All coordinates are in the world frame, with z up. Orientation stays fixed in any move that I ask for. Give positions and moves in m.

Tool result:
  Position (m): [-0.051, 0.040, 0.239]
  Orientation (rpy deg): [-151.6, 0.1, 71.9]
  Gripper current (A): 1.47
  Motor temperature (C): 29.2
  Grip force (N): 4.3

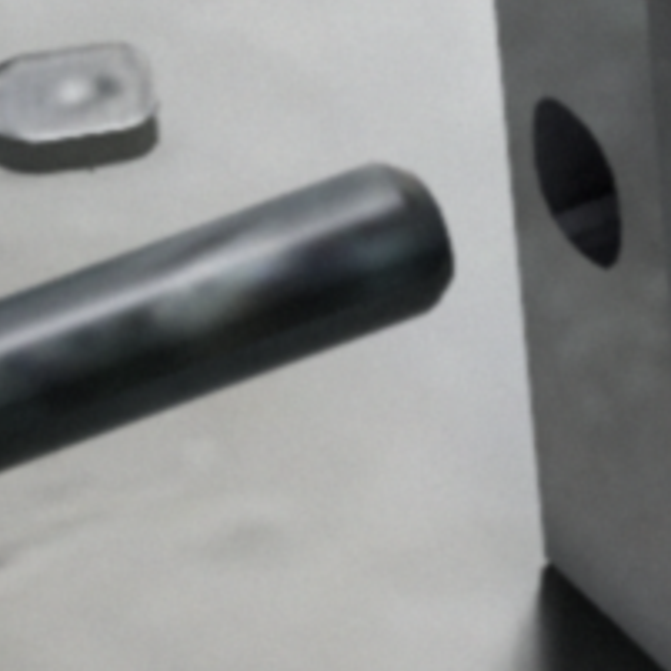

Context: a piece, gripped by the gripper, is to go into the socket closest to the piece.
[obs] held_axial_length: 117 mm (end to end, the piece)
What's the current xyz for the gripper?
[-0.051, 0.040, 0.239]
